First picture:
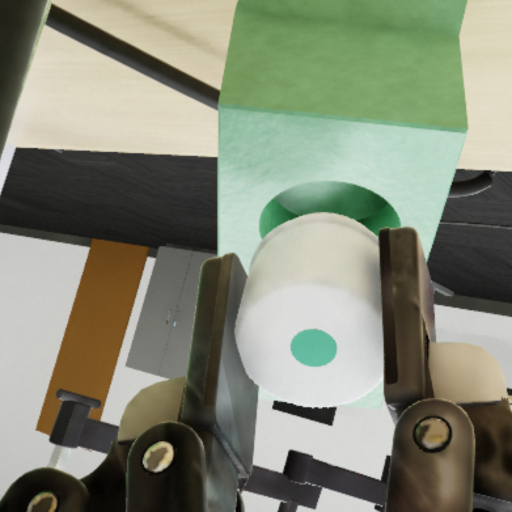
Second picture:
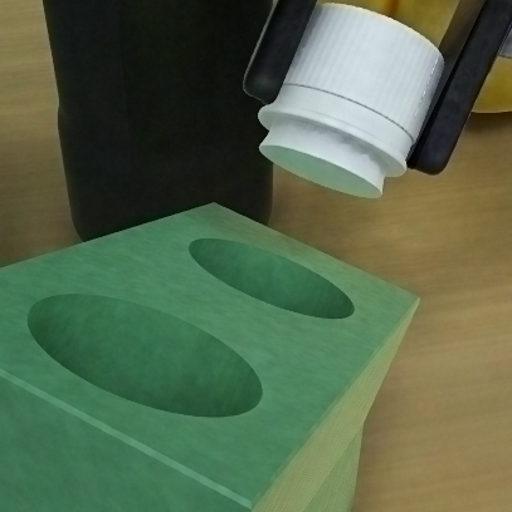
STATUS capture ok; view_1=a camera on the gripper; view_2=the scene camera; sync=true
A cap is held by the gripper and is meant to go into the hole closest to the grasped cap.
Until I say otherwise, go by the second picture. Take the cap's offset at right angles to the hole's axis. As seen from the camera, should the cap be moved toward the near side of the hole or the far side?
near
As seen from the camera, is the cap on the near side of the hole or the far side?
far
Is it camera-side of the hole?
No.
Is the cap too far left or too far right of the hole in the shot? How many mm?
Right, 0.9 mm
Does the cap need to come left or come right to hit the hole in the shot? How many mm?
Left, 0.9 mm
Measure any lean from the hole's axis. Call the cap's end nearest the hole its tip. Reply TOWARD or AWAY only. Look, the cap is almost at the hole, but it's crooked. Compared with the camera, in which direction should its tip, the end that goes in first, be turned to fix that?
AWAY
